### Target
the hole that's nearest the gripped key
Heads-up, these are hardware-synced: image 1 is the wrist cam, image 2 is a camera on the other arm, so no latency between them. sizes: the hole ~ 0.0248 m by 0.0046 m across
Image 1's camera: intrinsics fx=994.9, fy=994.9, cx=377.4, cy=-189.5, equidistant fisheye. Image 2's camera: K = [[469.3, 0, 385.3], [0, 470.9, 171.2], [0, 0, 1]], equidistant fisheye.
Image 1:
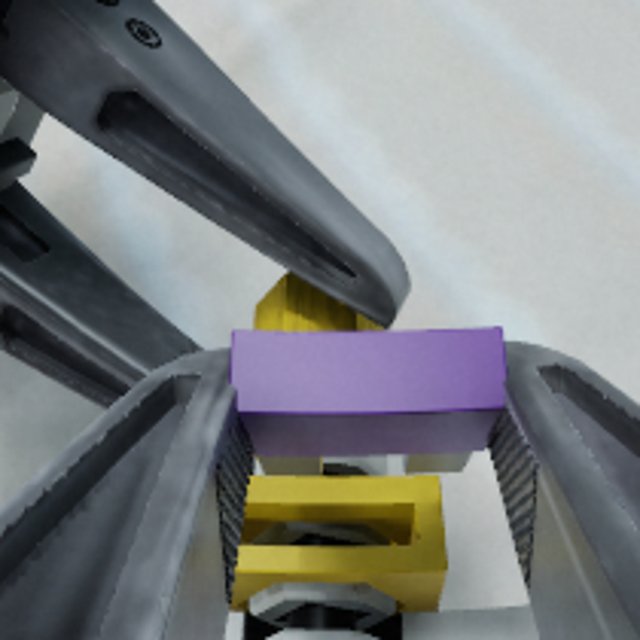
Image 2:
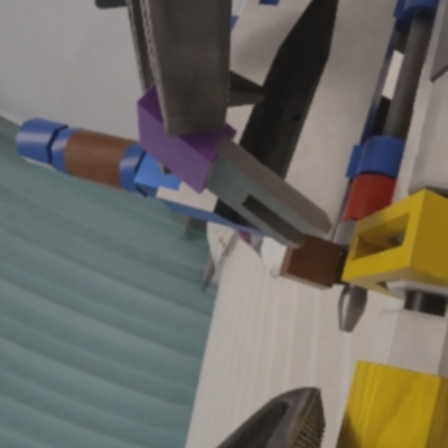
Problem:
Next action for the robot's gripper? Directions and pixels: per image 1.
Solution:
Swing the gripped key's back end 16 degrees further from the camera, pivoting on its leading end. Shift the gripped key 5.2 mm to the left and 3.4 mm nearer to the camera. Then push it straight in.
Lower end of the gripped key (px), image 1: [362, 465]
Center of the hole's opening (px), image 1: [320, 525]
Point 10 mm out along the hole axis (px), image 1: [319, 494]
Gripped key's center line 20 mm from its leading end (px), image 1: [364, 430]
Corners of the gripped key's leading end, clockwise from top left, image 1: [270, 455], [453, 452], [454, 472], [270, 475]
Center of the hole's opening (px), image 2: [377, 238]
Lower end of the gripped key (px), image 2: [313, 238]
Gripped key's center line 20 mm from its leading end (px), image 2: [234, 180]
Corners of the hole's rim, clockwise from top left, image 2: [358, 234], [410, 212], [402, 244], [351, 260]
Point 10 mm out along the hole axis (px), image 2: [333, 222]
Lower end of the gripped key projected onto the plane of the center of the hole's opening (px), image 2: [363, 256]
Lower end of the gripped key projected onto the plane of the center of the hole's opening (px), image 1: [360, 504]

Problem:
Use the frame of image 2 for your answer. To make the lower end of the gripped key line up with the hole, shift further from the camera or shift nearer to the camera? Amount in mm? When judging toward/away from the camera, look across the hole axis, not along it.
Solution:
Nearer, 4.2 mm

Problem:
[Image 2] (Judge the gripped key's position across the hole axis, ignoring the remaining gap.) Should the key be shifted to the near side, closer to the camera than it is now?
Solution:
Yes
